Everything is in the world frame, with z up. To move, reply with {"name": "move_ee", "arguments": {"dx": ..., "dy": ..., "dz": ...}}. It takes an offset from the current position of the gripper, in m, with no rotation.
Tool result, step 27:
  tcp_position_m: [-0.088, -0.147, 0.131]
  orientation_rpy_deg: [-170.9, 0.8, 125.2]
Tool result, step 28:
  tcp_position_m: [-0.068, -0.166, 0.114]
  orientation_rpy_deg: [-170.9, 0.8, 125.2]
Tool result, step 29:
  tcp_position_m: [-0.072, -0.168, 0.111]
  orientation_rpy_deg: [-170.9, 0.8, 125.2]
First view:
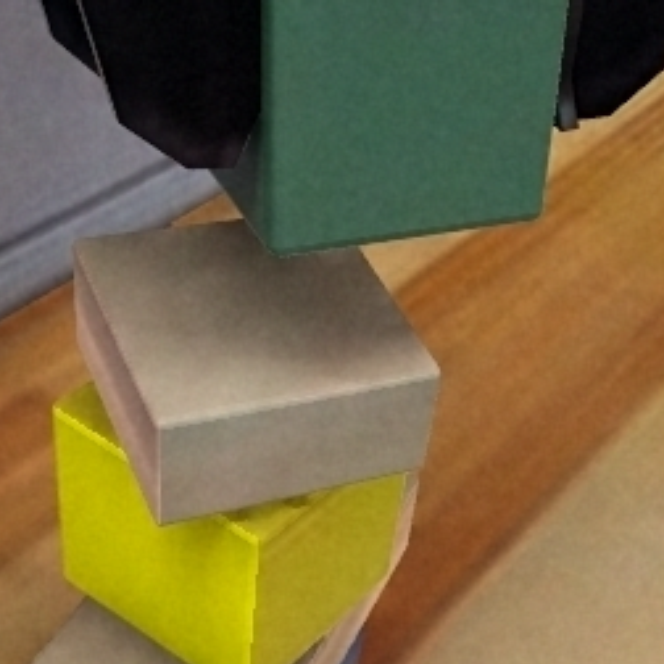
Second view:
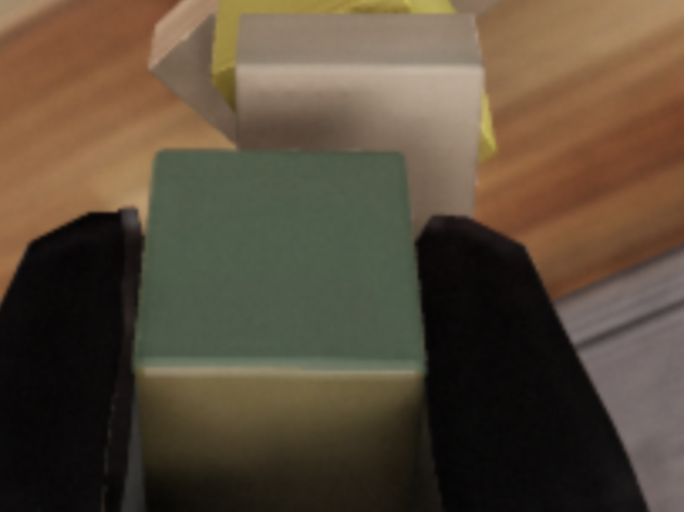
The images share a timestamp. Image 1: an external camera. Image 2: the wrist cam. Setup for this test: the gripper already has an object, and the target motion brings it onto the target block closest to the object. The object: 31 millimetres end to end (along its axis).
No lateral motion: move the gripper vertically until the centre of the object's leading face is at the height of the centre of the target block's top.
{"name": "move_ee", "arguments": {"dx": 0.000, "dy": 0.000, "dz": -0.014}}

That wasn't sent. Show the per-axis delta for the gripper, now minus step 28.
[-0.004, -0.002, -0.003]

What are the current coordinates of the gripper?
[-0.072, -0.168, 0.111]
